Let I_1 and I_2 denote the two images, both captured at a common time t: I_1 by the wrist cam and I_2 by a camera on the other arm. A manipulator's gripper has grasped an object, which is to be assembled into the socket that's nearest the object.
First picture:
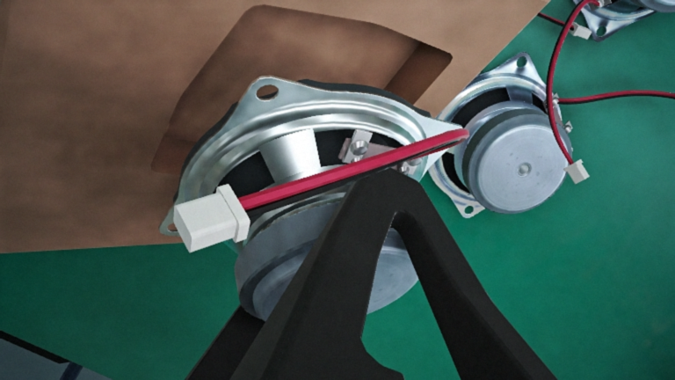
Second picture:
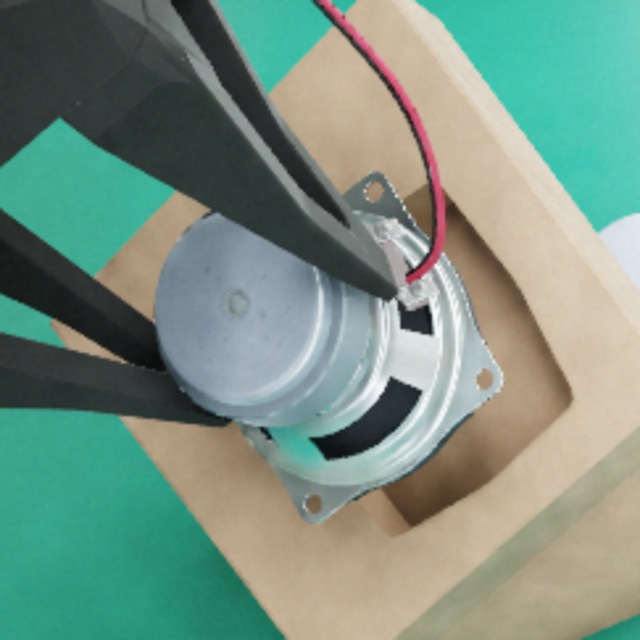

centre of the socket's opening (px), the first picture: (301, 114)
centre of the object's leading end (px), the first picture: (307, 172)
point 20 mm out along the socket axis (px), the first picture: (322, 174)
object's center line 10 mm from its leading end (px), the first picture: (316, 203)
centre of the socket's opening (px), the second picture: (412, 364)
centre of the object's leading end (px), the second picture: (353, 353)
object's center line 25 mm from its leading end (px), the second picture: (273, 320)
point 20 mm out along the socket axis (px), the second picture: (359, 351)
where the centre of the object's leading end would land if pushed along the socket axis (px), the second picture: (399, 364)
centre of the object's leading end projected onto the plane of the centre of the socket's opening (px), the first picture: (290, 119)

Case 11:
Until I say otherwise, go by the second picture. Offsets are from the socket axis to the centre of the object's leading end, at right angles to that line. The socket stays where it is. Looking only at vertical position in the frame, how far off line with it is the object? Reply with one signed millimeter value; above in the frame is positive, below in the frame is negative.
-1 mm

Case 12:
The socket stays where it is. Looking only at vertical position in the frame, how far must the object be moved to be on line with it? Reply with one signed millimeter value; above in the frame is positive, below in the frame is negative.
+1 mm

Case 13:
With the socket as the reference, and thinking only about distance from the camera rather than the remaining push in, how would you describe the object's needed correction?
Closer to the camera

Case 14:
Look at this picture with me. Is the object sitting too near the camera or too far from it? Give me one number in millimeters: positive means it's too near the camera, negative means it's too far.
-3 mm

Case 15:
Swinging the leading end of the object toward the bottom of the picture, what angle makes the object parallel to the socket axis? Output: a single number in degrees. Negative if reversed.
-6

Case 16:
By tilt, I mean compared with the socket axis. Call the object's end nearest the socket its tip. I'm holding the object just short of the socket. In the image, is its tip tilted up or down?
Down

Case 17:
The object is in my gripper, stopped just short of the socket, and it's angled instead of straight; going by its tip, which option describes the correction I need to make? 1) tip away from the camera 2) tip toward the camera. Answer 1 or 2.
1

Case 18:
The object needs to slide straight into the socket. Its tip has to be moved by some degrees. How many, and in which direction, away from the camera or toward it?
2 degrees, away from the camera.

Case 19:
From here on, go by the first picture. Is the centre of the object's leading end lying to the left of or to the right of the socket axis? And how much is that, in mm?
3 mm left

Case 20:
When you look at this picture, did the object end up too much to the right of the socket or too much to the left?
left
